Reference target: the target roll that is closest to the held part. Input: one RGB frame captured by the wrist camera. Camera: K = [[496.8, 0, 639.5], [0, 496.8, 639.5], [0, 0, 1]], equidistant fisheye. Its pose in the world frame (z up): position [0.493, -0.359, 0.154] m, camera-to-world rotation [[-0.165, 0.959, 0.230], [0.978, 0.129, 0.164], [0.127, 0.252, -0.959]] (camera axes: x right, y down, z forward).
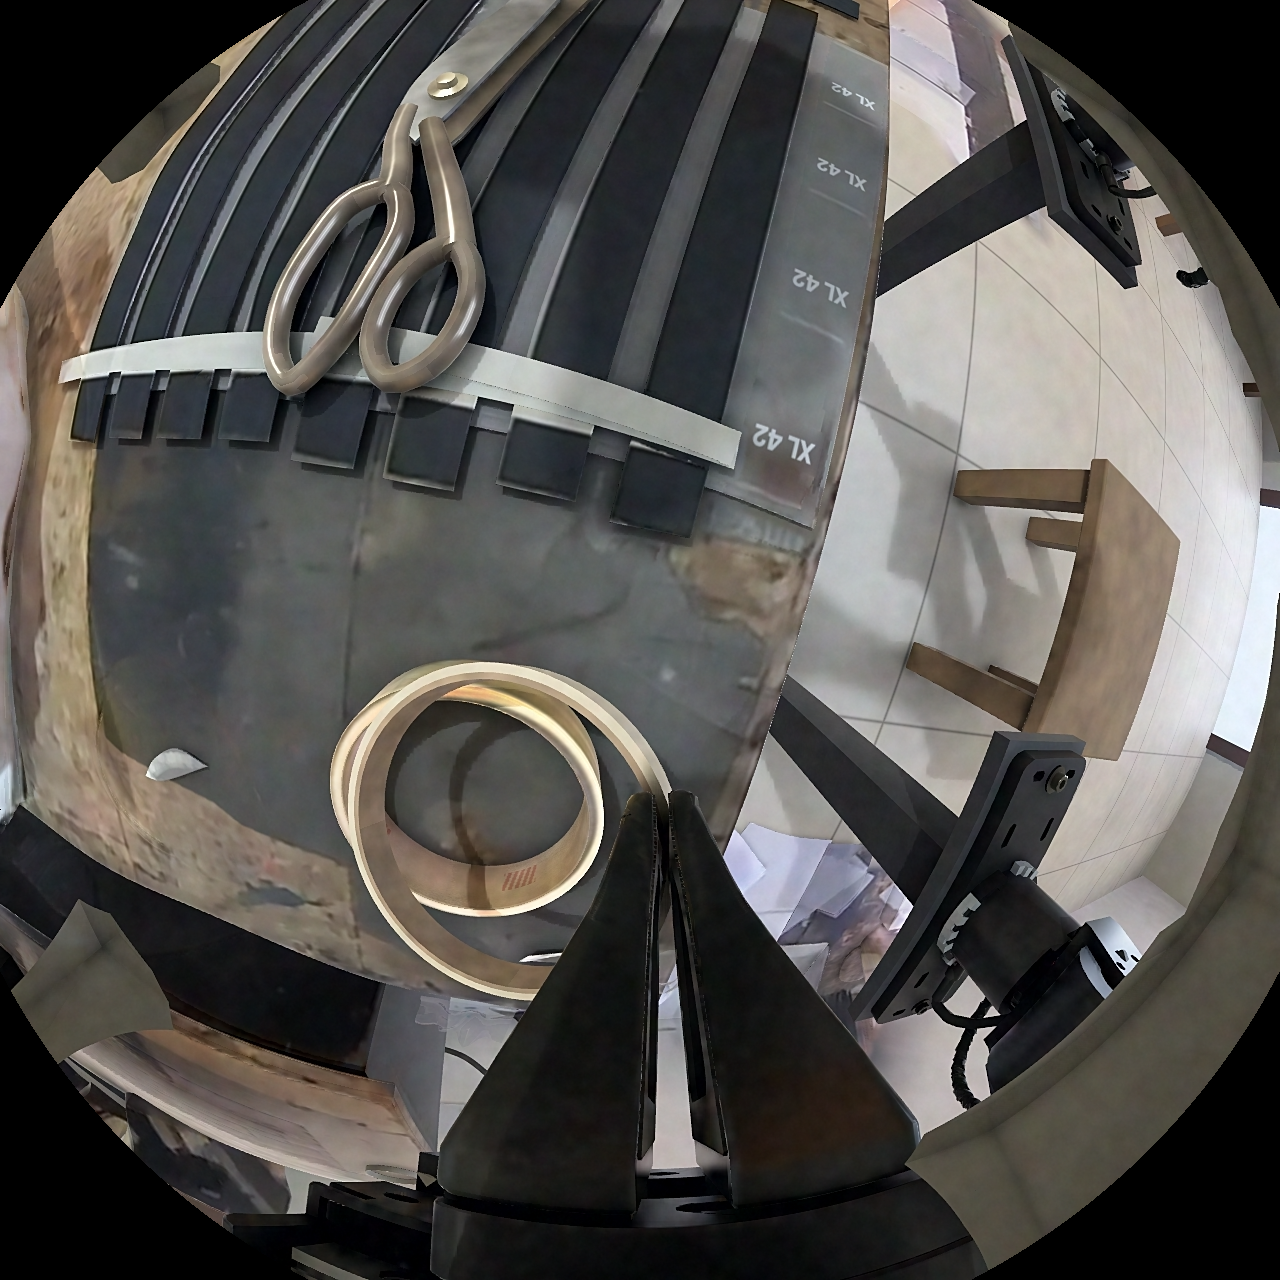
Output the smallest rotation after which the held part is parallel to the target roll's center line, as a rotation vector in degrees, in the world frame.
[-19, 17, 0]
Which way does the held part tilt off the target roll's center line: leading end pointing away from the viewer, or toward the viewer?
away
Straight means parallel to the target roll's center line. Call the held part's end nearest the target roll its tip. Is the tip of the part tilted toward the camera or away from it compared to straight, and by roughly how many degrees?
Away from the camera, 14°
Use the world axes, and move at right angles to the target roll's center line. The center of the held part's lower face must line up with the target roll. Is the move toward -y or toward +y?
-y
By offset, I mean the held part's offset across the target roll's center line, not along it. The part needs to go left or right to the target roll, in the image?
Left
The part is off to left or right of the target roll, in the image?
Right
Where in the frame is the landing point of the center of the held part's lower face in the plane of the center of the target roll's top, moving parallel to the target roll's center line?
(517, 783)
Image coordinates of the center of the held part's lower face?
(508, 834)
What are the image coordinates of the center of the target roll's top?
(460, 819)
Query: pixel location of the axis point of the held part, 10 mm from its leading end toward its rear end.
(492, 845)
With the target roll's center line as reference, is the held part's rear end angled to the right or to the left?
left
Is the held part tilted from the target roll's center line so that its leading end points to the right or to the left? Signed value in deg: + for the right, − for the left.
21
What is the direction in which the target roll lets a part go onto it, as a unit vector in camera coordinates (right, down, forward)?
[-0.13, -0.25, 0.96]
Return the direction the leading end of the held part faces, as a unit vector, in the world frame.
[0.28, 0.31, -0.91]
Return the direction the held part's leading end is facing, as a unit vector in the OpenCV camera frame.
[0.14, 0.08, 0.99]
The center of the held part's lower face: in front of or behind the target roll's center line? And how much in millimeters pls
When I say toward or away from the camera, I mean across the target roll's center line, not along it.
in front, 19 mm
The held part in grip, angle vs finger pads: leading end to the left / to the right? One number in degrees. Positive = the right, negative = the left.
7
